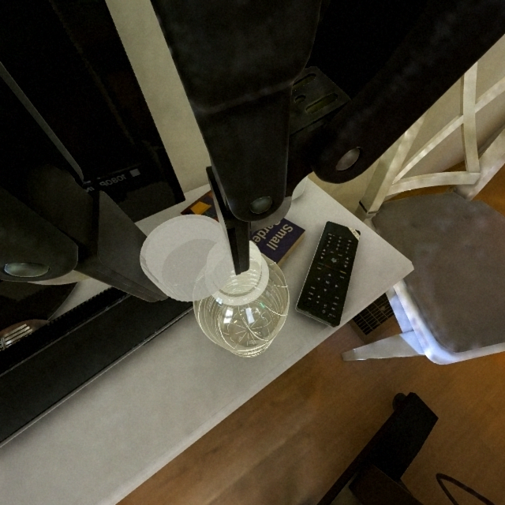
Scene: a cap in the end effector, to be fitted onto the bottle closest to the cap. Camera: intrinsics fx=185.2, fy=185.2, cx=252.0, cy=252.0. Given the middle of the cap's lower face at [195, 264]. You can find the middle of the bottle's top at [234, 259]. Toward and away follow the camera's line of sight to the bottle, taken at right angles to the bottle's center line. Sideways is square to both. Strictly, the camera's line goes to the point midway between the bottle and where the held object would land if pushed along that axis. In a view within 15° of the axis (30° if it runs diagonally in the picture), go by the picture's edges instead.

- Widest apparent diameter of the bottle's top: 56 px
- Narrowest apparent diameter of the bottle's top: 48 px
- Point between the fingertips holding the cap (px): [198, 264]
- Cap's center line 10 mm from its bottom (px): [187, 250]
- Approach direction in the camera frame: [0.02, 0.52, 0.85]
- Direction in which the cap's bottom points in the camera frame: [0.03, 0.55, 0.83]
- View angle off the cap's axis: 35 deg
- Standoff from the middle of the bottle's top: 7 mm
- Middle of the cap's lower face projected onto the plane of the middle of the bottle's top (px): [200, 272]
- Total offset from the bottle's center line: 15 mm
